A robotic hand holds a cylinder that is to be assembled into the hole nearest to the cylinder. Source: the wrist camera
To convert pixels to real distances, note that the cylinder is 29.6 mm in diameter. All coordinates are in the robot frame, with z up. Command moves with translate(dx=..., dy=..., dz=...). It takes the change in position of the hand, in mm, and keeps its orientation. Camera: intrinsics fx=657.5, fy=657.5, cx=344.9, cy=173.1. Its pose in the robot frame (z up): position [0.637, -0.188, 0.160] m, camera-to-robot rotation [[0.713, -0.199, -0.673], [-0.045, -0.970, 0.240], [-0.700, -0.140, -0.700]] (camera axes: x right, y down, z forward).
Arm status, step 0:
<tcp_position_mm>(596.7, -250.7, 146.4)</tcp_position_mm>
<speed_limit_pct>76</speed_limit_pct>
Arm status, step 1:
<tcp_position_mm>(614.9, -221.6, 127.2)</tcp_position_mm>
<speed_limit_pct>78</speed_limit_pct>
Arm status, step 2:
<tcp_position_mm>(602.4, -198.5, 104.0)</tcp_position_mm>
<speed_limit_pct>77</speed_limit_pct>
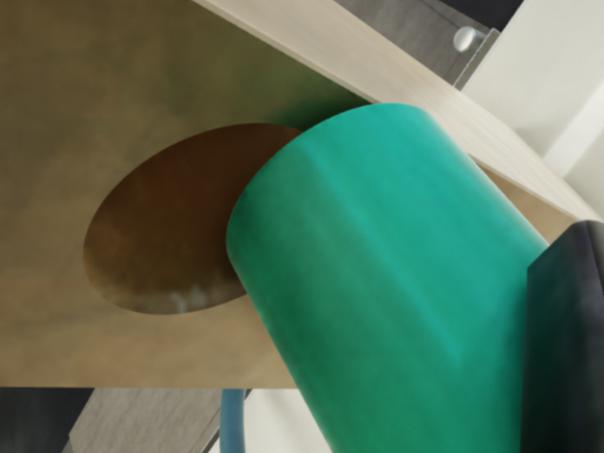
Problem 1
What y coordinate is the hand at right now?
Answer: -198.5
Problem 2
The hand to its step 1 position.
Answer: translate(dx=12.5, dy=-23.1, dz=23.2)
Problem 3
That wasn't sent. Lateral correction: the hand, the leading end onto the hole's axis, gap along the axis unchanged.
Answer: translate(dx=-7.3, dy=-5.6, dz=10.7)
